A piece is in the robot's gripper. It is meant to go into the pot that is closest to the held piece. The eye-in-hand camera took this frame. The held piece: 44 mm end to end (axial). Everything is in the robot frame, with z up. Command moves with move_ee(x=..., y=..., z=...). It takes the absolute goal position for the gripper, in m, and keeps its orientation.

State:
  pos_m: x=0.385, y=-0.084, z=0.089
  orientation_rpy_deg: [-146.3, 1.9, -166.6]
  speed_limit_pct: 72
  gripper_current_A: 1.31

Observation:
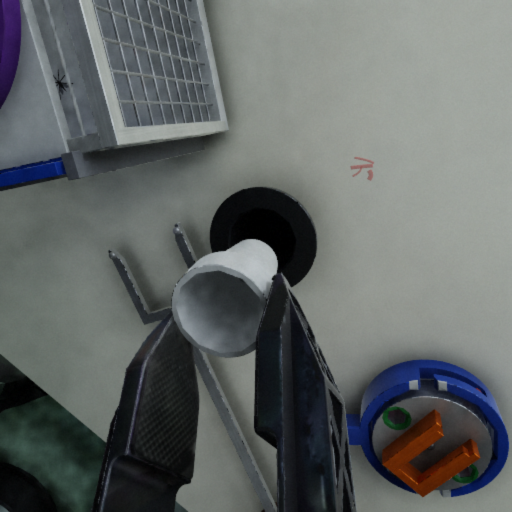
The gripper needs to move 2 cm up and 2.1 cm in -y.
move_ee(x=0.385, y=-0.105, z=0.109)
